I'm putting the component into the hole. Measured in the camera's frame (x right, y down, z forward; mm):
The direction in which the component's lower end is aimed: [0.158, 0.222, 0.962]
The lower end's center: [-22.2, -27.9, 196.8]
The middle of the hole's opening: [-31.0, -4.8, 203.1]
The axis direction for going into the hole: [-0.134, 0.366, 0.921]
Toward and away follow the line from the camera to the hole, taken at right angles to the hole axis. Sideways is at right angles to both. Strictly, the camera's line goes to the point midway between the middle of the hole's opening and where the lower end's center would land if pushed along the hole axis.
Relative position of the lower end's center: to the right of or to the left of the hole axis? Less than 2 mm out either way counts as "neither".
Right
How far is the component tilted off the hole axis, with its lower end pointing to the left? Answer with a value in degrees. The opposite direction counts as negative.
-17
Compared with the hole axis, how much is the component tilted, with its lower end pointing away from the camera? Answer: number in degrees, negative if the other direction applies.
9
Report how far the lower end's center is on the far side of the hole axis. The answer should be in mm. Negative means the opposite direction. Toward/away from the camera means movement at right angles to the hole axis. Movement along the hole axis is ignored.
19
